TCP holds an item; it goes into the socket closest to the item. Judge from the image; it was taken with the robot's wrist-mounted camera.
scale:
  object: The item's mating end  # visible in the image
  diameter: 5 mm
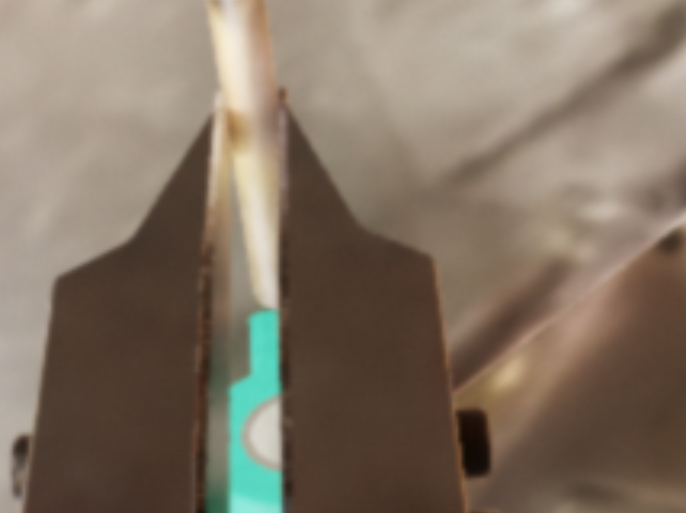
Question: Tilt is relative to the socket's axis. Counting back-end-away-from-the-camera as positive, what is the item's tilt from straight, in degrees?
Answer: -15.1 degrees
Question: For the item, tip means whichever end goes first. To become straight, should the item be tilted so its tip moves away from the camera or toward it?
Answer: It should be tilted so its tip moves toward the camera.
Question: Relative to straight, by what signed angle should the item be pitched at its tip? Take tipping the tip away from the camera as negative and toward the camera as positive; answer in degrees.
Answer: +15.1°
